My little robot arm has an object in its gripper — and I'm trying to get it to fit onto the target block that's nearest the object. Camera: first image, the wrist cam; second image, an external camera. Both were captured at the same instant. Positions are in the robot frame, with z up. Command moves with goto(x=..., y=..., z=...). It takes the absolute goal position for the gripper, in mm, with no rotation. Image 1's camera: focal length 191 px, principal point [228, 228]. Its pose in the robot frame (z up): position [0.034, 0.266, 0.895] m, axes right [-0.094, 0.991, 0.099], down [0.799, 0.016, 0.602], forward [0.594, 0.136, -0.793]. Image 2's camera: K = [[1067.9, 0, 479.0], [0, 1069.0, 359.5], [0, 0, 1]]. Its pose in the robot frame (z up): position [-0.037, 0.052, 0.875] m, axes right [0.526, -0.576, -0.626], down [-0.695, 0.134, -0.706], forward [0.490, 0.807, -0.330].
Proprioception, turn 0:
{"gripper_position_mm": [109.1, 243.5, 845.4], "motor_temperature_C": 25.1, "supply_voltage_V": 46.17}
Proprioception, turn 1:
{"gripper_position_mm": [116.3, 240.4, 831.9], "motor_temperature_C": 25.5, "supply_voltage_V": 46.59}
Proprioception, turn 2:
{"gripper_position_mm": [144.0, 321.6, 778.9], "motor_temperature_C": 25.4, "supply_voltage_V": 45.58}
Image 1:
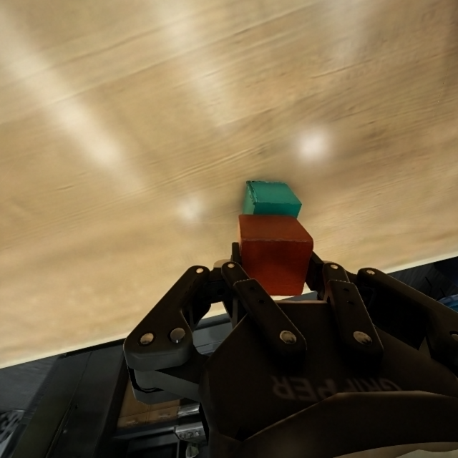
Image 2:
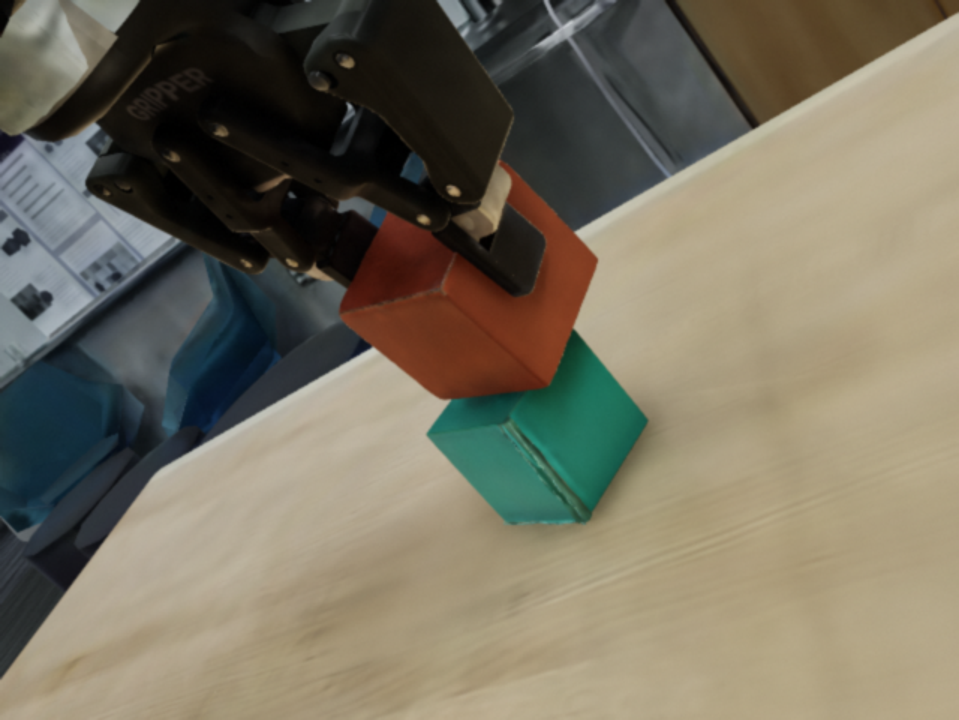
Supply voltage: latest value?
45.58 V

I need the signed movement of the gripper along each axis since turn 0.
[34.9, 78.1, -66.5]
